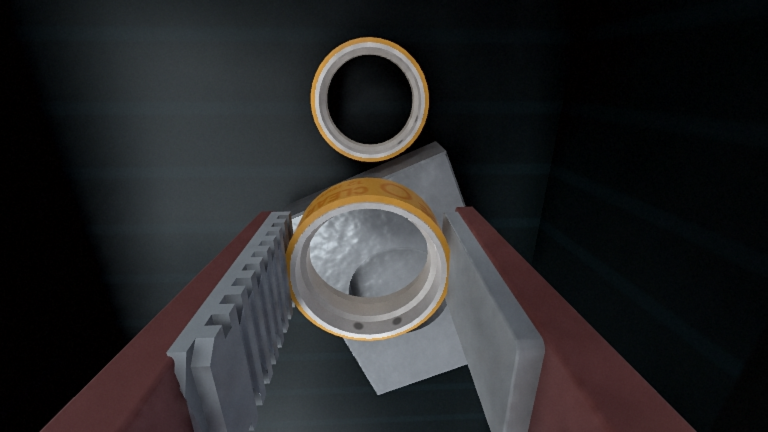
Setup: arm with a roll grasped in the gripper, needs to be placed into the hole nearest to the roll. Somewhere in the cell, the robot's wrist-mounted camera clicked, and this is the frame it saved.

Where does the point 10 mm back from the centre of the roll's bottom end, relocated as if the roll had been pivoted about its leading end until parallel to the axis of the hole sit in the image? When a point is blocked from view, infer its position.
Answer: (369, 267)

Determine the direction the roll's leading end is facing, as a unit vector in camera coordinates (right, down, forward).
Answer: [-0.04, -0.38, 0.93]

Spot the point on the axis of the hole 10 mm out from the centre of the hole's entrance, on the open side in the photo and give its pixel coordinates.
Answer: (402, 311)

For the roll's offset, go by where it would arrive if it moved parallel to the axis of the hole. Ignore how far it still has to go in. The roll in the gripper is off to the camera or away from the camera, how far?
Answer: To the camera, 33.1 mm.

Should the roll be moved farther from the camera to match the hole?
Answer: Yes

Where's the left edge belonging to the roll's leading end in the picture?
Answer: (297, 253)

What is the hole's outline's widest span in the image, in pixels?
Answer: 102 px

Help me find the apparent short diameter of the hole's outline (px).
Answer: 85 px

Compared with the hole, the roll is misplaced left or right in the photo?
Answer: Left

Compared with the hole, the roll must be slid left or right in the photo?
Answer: Right

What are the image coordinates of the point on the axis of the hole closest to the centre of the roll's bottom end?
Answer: (408, 348)

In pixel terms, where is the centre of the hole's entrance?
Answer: (399, 293)

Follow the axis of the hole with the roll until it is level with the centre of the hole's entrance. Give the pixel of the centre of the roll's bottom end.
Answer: (368, 207)

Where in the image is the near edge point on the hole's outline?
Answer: (396, 247)

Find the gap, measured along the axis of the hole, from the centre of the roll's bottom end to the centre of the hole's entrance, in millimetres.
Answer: 26.3 mm

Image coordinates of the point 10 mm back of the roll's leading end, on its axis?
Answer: (369, 267)

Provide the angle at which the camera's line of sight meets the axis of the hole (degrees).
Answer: 36°

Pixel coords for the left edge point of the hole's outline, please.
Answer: (348, 298)

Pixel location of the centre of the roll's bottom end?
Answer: (369, 246)
